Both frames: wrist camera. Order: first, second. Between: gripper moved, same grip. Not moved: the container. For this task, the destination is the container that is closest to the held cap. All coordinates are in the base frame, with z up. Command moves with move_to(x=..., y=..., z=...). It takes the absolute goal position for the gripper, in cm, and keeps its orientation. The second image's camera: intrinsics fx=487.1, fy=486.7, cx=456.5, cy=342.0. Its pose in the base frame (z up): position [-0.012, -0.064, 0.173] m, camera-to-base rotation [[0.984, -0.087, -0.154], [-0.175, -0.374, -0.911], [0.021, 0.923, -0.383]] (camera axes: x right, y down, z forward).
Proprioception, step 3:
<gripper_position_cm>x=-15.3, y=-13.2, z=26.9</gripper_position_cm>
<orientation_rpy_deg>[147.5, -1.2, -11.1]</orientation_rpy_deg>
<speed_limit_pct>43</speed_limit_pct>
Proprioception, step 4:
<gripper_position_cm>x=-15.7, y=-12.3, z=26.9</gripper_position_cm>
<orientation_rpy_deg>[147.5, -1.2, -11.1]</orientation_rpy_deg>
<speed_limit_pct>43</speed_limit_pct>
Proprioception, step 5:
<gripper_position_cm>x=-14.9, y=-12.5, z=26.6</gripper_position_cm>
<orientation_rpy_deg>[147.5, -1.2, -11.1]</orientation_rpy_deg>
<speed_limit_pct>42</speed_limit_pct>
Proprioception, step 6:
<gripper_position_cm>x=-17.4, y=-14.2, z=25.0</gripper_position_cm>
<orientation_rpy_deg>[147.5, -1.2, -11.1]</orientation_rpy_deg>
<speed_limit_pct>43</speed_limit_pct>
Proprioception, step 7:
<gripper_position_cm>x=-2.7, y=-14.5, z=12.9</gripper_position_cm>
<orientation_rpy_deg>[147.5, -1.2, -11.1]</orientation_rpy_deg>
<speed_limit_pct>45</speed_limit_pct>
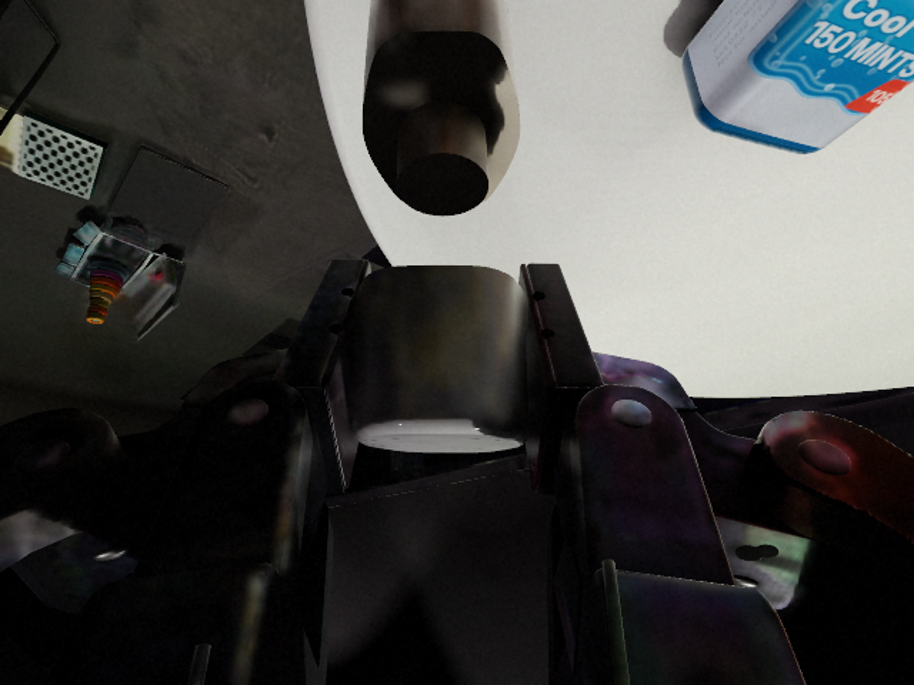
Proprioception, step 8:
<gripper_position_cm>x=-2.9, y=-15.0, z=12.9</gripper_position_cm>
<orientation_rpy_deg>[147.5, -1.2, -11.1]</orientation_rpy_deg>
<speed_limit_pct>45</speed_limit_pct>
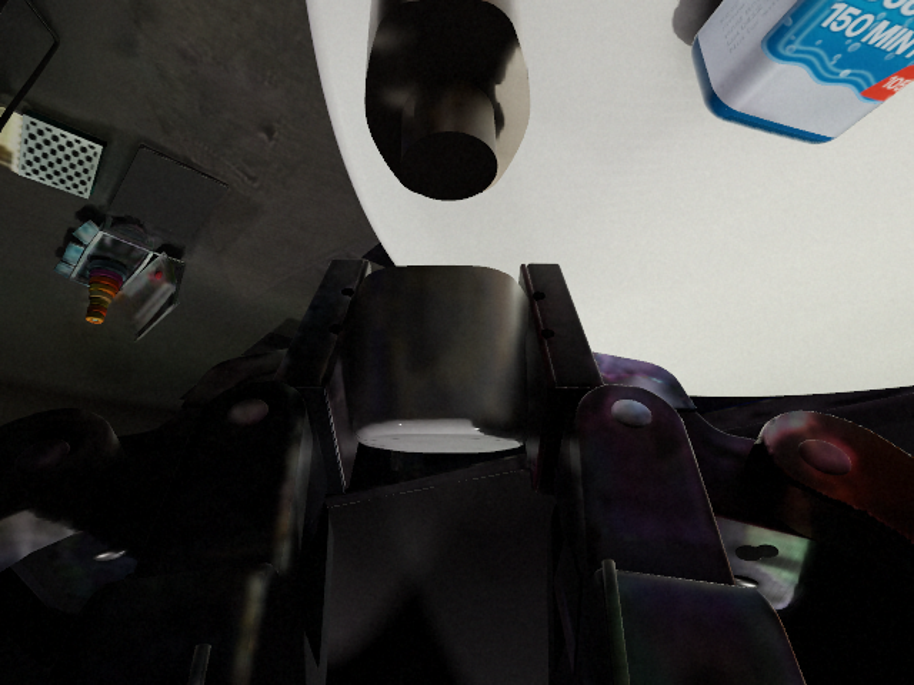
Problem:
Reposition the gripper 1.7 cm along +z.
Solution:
move_to(x=-2.9, y=-15.0, z=14.6)
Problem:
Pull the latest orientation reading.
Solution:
[147.5, -1.2, -11.1]
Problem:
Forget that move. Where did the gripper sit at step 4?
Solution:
x=-15.7, y=-12.3, z=26.9
